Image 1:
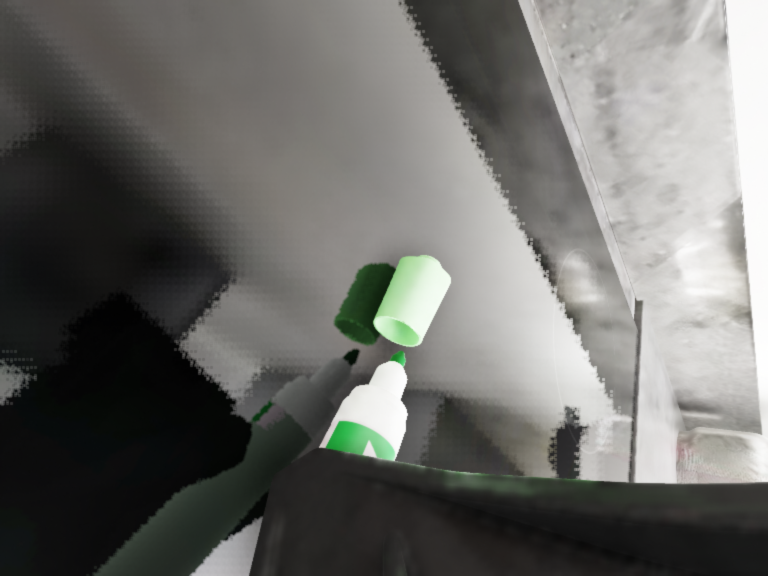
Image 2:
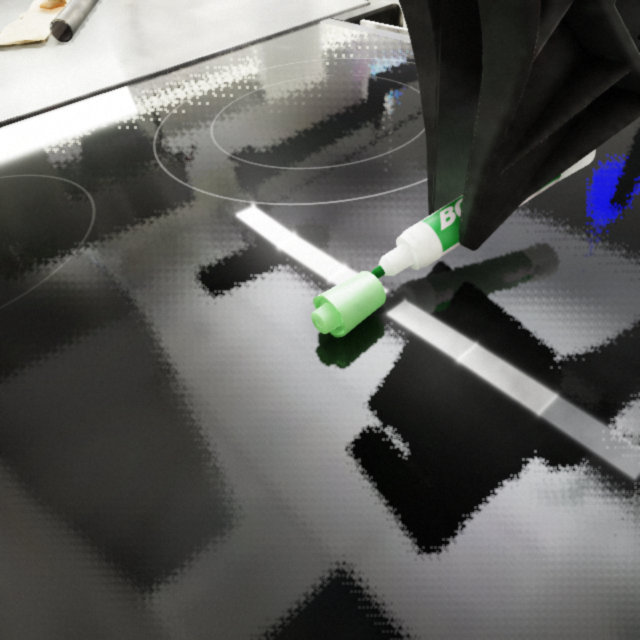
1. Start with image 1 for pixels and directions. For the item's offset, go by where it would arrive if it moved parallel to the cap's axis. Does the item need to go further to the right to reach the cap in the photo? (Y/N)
N
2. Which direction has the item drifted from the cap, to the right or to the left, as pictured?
It has drifted to the right.
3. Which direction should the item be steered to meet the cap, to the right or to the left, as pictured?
It should be steered to the left.
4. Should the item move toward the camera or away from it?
toward
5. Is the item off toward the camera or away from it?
away
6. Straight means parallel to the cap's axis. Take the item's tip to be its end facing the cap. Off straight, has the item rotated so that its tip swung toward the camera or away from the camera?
Away from the camera
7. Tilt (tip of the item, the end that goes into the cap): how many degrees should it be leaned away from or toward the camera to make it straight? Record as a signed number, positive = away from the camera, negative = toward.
-16°
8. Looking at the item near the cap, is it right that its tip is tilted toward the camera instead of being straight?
No
